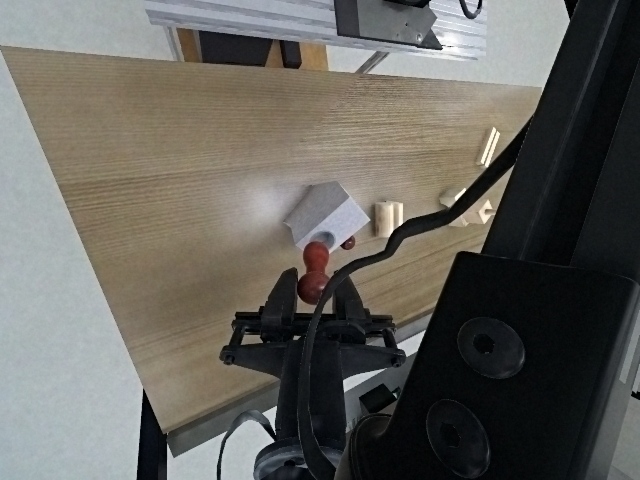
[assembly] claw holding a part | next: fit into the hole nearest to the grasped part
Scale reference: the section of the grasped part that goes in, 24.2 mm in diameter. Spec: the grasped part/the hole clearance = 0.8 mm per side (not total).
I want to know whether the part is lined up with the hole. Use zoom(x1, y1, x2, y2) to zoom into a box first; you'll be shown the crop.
zoom(260, 210, 400, 350)
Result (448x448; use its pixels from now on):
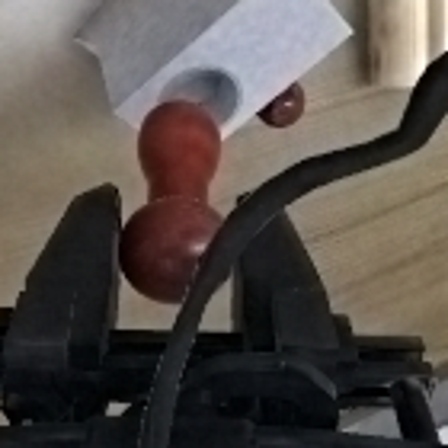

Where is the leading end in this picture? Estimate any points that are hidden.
(180, 131)

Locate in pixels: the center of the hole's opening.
(200, 103)

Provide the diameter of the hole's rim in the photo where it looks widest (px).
80 px

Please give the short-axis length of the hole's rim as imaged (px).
61 px

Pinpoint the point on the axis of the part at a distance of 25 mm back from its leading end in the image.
(178, 188)

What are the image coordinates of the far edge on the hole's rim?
(210, 131)

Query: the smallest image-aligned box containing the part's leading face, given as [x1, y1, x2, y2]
[140, 98, 219, 162]

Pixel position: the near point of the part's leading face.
(168, 99)

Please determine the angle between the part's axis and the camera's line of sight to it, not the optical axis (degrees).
37 deg

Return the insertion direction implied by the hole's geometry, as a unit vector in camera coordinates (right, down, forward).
[-0.23, -0.58, 0.78]

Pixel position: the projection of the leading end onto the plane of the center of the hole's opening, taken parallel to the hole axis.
(166, 93)

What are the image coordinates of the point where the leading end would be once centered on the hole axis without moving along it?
(215, 140)

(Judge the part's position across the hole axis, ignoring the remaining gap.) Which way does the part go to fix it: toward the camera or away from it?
Away from the camera, 8 mm.

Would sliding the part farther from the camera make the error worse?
No

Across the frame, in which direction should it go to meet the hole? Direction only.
right

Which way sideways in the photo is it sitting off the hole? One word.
left

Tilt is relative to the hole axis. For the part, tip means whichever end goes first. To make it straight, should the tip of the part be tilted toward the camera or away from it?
The tip should be tilted 7° toward the camera.

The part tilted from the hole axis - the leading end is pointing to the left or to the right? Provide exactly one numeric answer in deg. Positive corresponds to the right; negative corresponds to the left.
12

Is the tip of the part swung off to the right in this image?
Yes.
